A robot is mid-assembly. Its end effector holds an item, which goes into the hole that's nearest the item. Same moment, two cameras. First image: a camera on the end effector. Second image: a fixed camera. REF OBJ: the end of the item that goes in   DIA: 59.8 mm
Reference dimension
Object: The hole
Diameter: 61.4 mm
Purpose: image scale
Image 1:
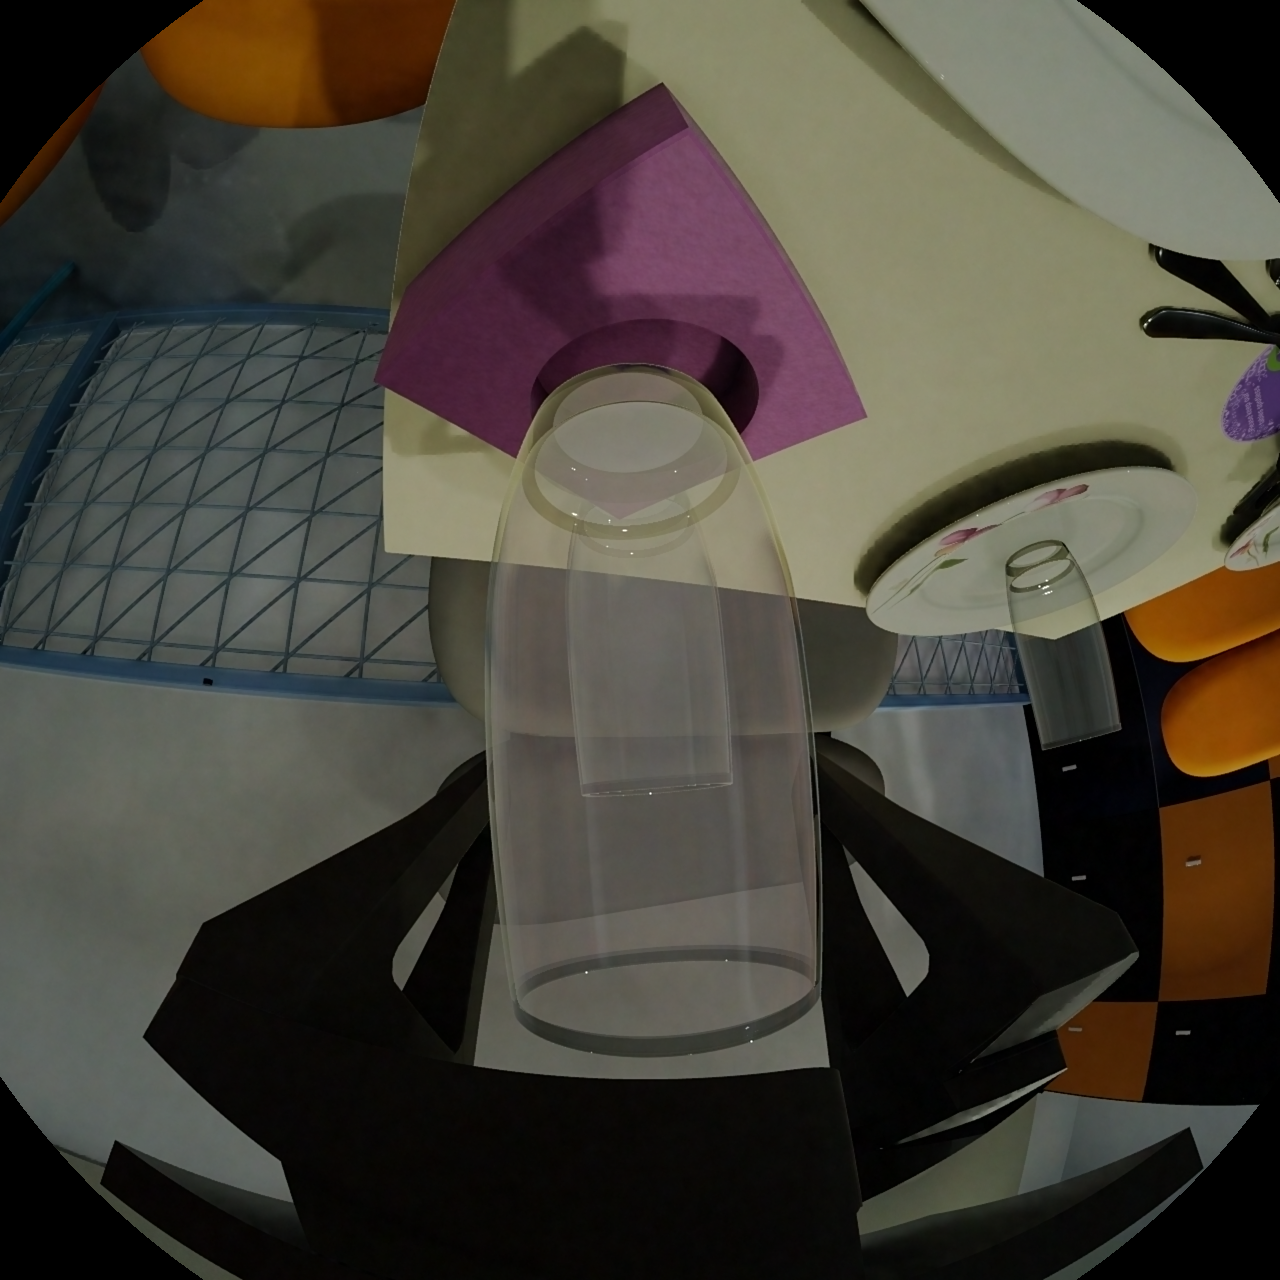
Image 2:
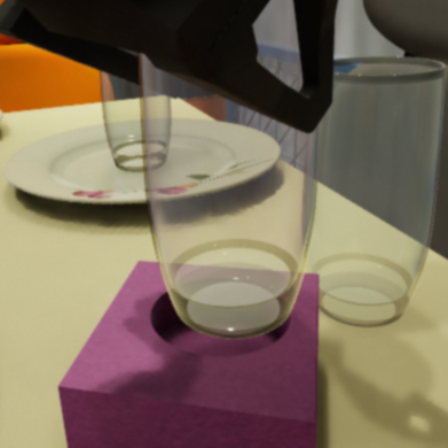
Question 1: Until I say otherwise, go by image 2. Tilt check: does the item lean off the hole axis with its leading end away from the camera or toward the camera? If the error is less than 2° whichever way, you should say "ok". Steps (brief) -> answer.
Leading end at (233, 306)
50 mm back along its center line: (229, 200)
If it were straight, that would be at (231, 199)
The difference has a component of 1.2 px toward the camera
At about 0.92 px/mm, that's 1.2 / 0.92 = 1.3 mm
Its back end leans asin(1.3 / 50) = 1° that way, so its leading end points away from the camera
=> ok
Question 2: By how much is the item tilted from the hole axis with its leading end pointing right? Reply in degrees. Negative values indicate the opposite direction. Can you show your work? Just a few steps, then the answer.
Leading end at (233, 306)
50 mm back along its center line: (229, 200)
If it were straight, that would be at (231, 199)
The difference has a component of 1.5 px left
At about 2.5 px/mm, that's 1.5 / 2.5 = 0.6 mm
Its back end leans asin(0.6 / 50) = 1° that way, so its leading end points right
=> 1
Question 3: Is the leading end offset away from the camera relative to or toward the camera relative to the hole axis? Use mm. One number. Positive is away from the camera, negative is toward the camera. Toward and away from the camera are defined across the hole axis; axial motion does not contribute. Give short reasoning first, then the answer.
Image 2: leading end at (233, 306), hole at (219, 312)
Image 1: leading end at (628, 427), hole at (645, 407)
Let g be the gap along the axis, d the offset away from image 2's camera, and s the offset to the right in image 2
s ≈ 5.9 mm
In image 2 it looks 2.6 mm out along the axis: 0.84 g + 0.54 d - 0.01 s = 2.6
In image 1 it looks -5.2 mm across the axis (right is positive): 0.66 d - 0.75 s = -5.2
Solving: g = 3.9 mm, d = -1.2 mm
=> -1.2
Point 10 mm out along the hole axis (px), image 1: (648, 435)
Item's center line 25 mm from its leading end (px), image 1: (633, 502)
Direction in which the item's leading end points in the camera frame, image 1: [-0.06, -0.94, 0.34]
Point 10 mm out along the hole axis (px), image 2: (219, 292)
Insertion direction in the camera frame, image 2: [0.06, 0.93, 0.36]
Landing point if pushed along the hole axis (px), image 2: (233, 313)
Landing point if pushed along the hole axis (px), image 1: (627, 417)
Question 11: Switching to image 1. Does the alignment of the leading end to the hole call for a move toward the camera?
Yes
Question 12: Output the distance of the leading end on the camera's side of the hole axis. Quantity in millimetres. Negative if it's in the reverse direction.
-3.2
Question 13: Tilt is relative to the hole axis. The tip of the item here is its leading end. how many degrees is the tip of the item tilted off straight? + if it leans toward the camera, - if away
-2°
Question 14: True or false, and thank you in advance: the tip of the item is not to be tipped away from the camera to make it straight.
True
